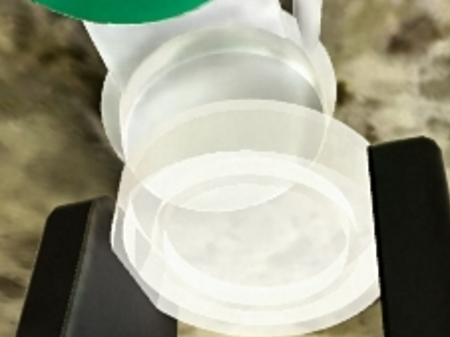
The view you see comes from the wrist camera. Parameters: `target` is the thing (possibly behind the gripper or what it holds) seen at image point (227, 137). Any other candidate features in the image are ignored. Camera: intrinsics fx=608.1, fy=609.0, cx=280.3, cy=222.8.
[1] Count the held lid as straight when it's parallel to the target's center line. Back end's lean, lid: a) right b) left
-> b

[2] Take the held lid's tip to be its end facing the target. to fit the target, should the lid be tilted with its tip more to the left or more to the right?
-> left

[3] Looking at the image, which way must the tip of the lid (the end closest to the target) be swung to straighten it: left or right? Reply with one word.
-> left

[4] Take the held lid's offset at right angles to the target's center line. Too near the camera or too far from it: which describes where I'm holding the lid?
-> Too far from it.

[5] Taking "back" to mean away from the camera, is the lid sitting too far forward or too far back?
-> too far back

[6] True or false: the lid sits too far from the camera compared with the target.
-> True

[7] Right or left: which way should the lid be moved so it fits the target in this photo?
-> left

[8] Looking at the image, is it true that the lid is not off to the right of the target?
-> No

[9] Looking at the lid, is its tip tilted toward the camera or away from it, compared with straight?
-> toward

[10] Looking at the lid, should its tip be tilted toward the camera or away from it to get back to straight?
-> away

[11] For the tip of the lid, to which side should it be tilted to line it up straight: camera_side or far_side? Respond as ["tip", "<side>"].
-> ["tip", "far_side"]
